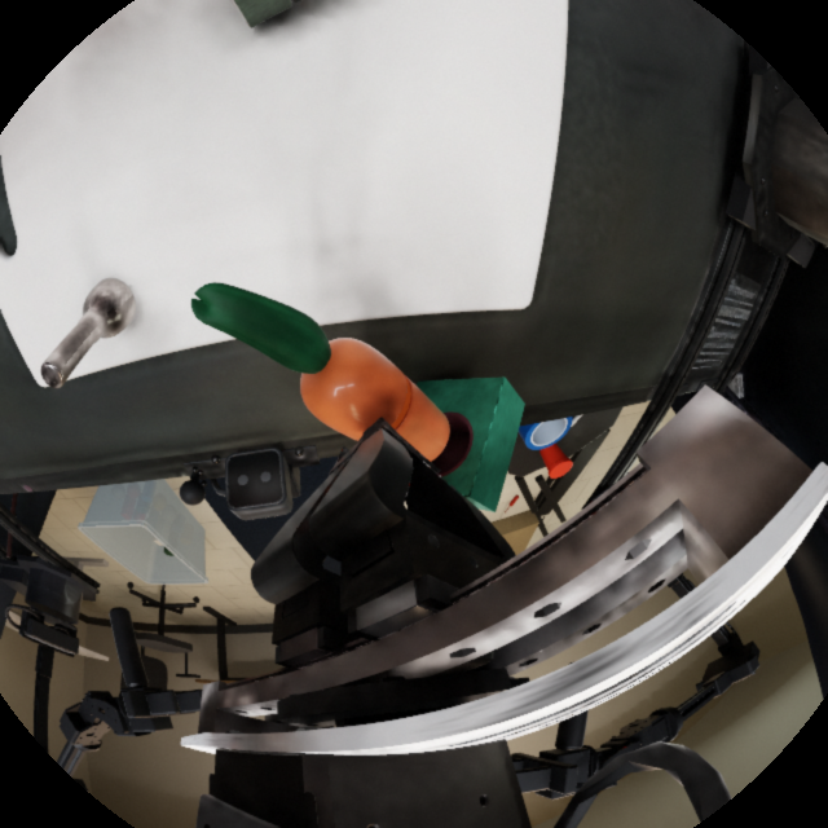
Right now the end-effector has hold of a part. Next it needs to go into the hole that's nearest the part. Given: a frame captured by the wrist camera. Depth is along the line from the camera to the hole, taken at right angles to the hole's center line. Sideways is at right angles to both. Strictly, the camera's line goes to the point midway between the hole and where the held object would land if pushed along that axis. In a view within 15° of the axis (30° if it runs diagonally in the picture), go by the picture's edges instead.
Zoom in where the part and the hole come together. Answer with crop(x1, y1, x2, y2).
crop(170, 260, 560, 650)
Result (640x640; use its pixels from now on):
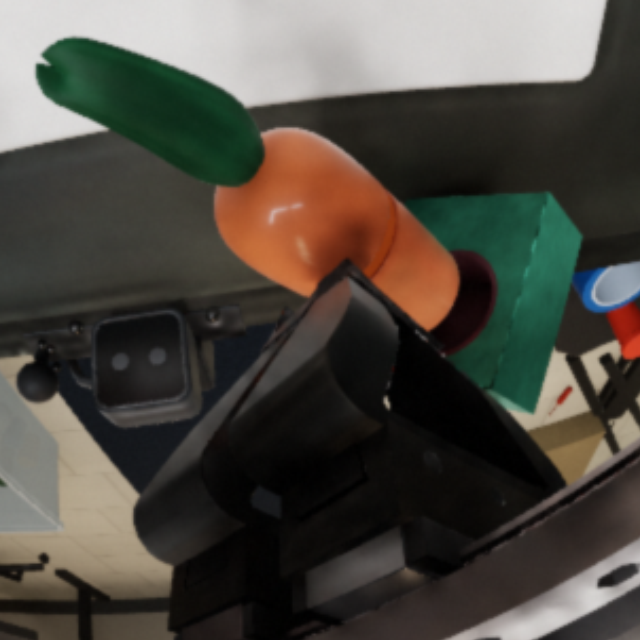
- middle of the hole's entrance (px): x=444, y=302
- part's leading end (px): x=414, y=290
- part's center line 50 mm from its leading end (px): x=314, y=221
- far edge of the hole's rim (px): x=413, y=279
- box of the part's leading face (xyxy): [373, 244, 459, 338]
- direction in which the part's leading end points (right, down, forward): [0.56, 0.42, 0.71]
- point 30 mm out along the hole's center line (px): x=393, y=264
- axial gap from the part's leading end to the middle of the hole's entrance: 17.8 mm
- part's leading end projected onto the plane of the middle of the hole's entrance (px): x=443, y=311
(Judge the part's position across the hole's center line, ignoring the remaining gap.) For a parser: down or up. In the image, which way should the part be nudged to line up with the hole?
up
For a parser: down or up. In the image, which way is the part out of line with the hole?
down
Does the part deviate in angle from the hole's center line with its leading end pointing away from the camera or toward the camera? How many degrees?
away, 4.9 degrees
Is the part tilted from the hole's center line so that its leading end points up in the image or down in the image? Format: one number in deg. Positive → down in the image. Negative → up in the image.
-1.1
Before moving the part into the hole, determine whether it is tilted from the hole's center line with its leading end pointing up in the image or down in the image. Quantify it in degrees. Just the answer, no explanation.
up, 1.1 degrees
